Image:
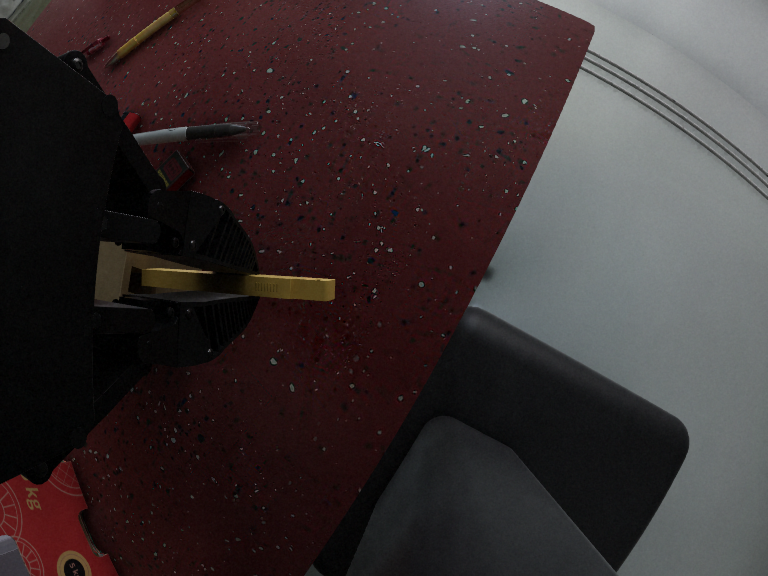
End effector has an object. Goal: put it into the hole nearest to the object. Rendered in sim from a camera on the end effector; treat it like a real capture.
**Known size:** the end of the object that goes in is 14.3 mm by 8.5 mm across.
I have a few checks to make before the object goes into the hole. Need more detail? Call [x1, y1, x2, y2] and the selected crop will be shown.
[110, 210, 260, 360]
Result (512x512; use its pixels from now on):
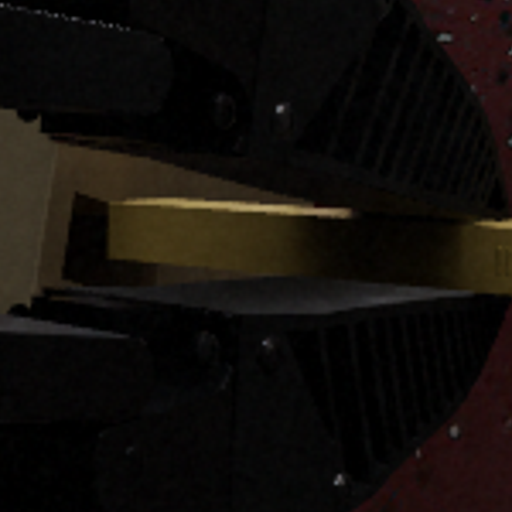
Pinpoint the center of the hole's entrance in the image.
(107, 247)
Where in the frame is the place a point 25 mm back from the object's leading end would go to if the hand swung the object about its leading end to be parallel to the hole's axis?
(260, 234)
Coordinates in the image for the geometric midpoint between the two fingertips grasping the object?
(424, 249)
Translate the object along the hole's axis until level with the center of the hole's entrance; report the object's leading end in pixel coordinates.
(123, 226)
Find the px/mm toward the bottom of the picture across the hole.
6.6
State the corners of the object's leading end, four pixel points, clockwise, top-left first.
(105, 201), (166, 198), (165, 251), (104, 257)
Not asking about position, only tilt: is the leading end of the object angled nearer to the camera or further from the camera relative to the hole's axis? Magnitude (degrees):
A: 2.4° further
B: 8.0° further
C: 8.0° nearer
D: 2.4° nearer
A
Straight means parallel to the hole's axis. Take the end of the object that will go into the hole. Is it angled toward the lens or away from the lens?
Away from the lens
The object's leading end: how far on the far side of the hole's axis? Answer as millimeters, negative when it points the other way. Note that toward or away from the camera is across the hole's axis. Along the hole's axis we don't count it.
3.6
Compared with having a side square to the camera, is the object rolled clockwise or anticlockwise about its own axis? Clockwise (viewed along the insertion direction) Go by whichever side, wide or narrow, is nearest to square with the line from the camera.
Anticlockwise
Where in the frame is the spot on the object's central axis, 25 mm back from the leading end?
(255, 236)
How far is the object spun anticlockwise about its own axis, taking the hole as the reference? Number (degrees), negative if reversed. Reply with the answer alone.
13.8
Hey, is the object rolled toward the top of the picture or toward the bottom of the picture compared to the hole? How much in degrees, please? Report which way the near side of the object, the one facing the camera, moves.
Down, 13.8°
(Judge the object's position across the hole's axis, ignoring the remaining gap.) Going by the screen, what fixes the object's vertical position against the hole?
Bring it lower
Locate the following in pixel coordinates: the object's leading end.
(136, 227)
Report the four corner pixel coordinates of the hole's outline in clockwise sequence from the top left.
(74, 191), (150, 216), (139, 298), (61, 279)
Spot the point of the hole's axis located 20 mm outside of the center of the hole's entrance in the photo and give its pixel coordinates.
(203, 253)
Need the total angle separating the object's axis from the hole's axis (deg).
2.6°
